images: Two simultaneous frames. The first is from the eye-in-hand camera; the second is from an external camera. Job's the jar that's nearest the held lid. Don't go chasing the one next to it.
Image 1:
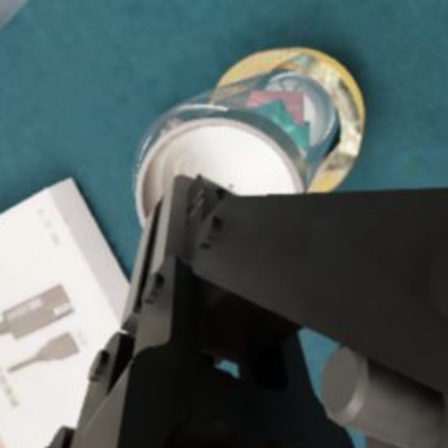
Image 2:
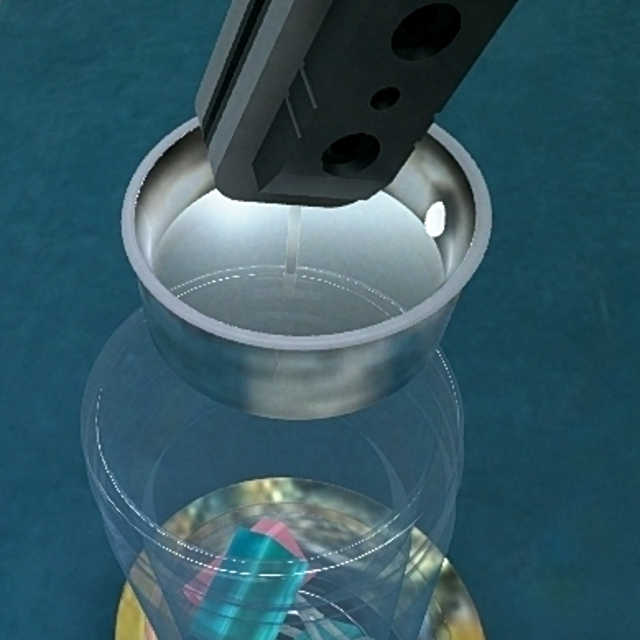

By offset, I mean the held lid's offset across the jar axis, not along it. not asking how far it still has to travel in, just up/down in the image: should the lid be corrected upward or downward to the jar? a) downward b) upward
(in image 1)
a

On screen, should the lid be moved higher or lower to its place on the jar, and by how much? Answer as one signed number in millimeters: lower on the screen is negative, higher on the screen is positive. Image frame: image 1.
-6 mm

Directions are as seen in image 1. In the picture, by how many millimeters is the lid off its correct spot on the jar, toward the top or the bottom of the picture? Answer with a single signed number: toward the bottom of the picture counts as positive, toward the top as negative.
-6 mm

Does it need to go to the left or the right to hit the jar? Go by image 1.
left

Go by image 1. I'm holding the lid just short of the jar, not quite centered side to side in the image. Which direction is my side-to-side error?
Rightward.

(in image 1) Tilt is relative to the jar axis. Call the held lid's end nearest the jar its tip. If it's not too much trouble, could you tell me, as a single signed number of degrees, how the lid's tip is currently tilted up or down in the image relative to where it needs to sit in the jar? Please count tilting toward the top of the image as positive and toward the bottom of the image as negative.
+2°

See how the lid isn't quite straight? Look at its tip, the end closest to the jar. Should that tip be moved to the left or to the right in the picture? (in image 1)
Right

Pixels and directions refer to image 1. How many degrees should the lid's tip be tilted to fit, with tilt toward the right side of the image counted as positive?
3°

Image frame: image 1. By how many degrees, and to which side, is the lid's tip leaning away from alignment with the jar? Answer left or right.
3 degrees, left
